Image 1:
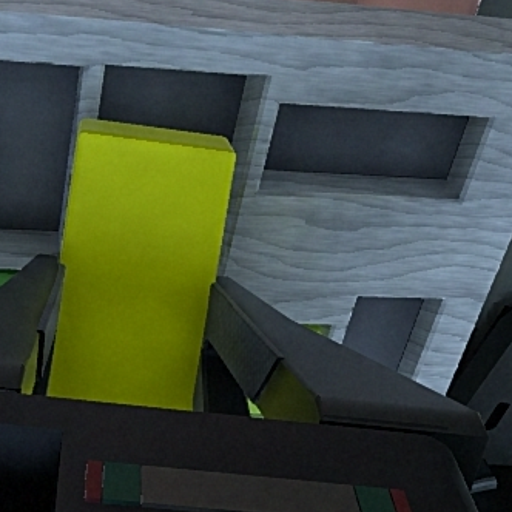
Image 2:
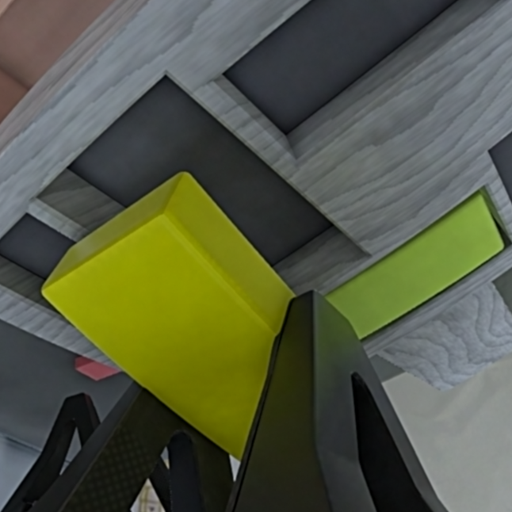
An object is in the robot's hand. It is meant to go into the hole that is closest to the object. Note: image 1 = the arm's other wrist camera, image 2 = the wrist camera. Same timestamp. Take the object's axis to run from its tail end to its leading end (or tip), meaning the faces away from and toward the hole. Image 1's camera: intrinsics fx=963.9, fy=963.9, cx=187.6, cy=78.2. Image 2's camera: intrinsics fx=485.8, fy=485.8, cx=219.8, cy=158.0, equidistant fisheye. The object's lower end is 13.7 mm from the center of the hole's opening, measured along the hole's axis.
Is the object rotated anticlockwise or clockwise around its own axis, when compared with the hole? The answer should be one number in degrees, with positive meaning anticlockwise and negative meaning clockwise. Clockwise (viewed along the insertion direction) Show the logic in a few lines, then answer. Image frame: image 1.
Across its leading end, its midline runs from x=59, y=262 to x=205, y=279
Matched to the hole, that would run from x=58, y=265 to x=205, y=277
So it's rolled about 2° clockwise
=> -2
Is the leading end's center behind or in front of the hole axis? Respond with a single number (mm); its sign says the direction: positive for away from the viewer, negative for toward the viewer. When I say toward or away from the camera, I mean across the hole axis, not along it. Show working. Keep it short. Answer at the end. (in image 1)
Image 1: leading end at x=132, y=271, hole at x=163, y=200
Image 2: leading end at x=232, y=326, hole at x=222, y=235
Let g be the gap along the axis, d the offset away from image 1's camera, and s the offset to the right in image 1
s ≈ -8.3 mm
In image 1 it looks 12.4 mm out along the axis: 0.62 g + 0.78 d + 0.03 s = 12.4
In image 2 it looks -1.7 mm across the axis (right is positive): 0.74 d + 0.67 s = -1.7
Solving: g = 13.8 mm, d = 5.2 mm
=> 5.2
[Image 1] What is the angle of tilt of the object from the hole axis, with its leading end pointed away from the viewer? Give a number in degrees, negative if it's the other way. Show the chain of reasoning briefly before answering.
If it were straight, the object would be seen about 42° from end-on
It's seen about 20° from end-on
Its tail end leans 42 - 20 = 22° toward the viewer, so its leading end points away from the viewer
=> 22
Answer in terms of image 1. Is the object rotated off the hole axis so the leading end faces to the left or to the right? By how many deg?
0 deg
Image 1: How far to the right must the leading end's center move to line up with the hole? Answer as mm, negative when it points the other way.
8.3
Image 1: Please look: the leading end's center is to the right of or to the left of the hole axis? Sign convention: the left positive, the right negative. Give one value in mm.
8.3
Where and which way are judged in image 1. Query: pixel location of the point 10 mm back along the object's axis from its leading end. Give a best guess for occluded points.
x=134, y=290
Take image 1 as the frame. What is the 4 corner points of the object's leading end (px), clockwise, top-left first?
x=79, y=116, x=228, y=136, x=182, y=417, x=39, y=403
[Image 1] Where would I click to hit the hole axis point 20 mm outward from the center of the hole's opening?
x=176, y=266
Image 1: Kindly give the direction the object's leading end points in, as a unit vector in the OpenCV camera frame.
[-0.09, -0.15, 0.98]
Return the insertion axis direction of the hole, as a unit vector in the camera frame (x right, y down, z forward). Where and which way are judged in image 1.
[-0.14, -0.51, 0.85]
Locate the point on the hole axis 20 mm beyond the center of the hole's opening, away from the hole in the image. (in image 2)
x=242, y=326
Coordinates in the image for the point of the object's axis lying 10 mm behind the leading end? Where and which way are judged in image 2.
x=223, y=368
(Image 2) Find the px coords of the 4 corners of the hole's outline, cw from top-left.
x=30, y=200, x=166, y=72, x=371, y=256, x=256, y=328
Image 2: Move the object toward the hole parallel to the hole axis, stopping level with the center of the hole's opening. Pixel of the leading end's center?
x=221, y=269
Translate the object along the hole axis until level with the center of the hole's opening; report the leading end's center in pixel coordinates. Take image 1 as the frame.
x=126, y=226
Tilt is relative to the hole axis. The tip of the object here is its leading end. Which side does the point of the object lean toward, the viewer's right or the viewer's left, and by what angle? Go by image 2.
The viewer's right, 17°
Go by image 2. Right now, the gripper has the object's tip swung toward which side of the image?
Right
